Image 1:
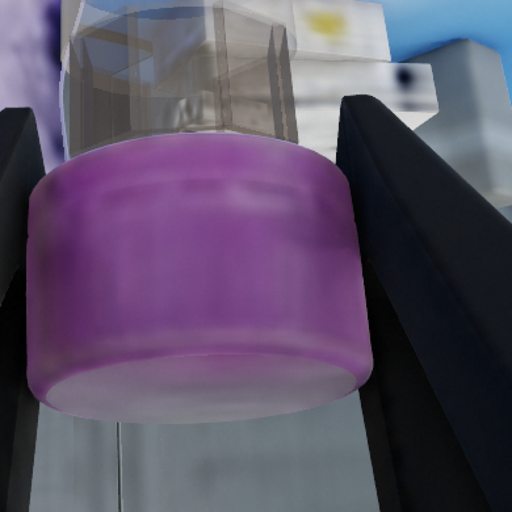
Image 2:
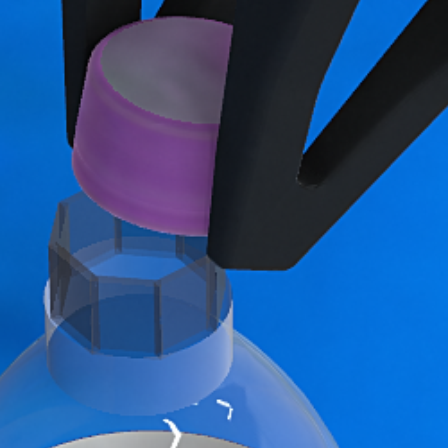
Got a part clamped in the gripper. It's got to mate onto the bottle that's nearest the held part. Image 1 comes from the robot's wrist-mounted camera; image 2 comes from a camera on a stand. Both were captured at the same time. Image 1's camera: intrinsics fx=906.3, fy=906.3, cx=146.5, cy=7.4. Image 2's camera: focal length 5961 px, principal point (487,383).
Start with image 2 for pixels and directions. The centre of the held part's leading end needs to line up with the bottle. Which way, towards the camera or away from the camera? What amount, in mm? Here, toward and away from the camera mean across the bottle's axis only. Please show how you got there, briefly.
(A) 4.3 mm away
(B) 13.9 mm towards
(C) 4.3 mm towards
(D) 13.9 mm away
Image 2: leading end at (180,174), bottle at (136,230)
Image 1: leading end at (188,202), bottle at (185,161)
Let g be the gap along the axis, d the offset away from image 2's camera, and s the offset to the right in image 2
s ≈ 6.2 mm
In image 2 it looks 7.5 mm out along the axis: 0.77 g + 0.64 d = 7.5
In image 1 it looks 3.9 mm out along the axis: 0.96 g - 0.16 d - 0.22 s = 3.9
Solving: g = 6.2 mm, d = 4.3 mm
Answer: C
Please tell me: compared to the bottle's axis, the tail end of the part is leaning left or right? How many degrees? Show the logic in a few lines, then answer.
Leading end at (180,174)
10 mm back along its center line: (189,113)
If it were straight, that would be at (180,117)
The difference has a component of 9.9 px right
At about 7.37 px/mm, that's 9.9 / 7.37 = 1.3 mm
Its tail end leans asin(1.3 / 10) = 7° that way, so its leading end points left
Answer: Right, 7 degrees
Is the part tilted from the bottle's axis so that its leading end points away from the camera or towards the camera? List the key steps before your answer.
Leading end at (180,174)
10 mm back along its center line: (189,113)
If it were straight, that would be at (180,117)
The difference has a component of 4.1 px away from the camera
At about 4.59 px/mm, that's 4.1 / 4.59 = 0.9 mm
Its tail end leans asin(0.9 / 10) = 5° that way, so its leading end points towards the camera
Answer: Towards
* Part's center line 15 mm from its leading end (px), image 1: (199,368)
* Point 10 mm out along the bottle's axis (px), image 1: (190,258)
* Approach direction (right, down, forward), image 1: [-0.04, -0.90, 0.43]
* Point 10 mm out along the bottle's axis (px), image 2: (135,173)
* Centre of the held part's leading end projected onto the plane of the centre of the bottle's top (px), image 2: (181,209)
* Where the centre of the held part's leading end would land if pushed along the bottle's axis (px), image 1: (184,140)
